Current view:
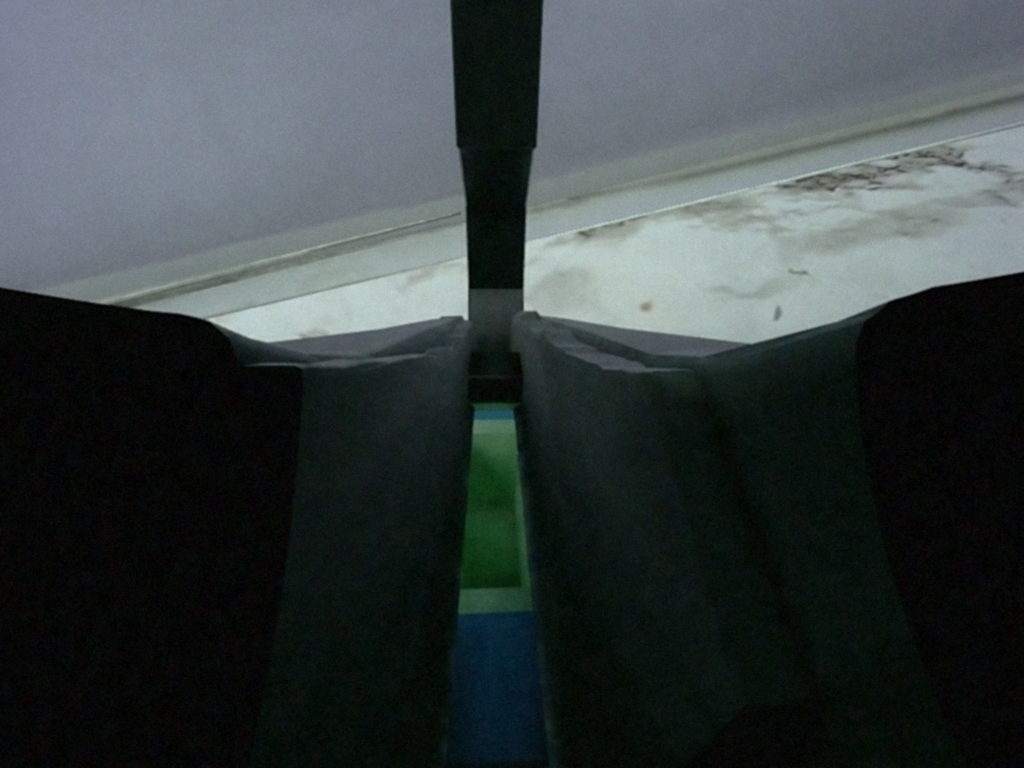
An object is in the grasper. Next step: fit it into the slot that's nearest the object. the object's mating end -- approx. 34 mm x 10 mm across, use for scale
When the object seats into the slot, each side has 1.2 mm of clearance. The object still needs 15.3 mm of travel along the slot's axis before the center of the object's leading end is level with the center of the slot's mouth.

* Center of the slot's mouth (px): [493, 500]
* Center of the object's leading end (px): [495, 410]
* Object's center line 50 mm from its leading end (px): [496, 123]
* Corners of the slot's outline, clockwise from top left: [460, 433], [518, 432], [534, 586], [459, 589]
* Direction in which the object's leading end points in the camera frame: [-0.02, 0.77, 0.64]
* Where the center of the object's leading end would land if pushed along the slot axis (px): [494, 465]

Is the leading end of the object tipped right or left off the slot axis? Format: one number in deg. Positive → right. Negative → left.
1

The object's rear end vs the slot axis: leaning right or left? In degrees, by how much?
Left, 1 degree

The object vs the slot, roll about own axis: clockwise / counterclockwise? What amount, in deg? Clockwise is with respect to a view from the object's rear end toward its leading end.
Clockwise, 2 degrees

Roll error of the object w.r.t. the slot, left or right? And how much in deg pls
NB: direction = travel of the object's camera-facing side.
Left, 2 degrees

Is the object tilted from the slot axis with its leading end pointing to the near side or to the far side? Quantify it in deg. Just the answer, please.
0 degrees

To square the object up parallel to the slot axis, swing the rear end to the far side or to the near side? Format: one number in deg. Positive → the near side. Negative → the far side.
0

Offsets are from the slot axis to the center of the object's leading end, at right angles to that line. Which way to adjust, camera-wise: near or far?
Near.
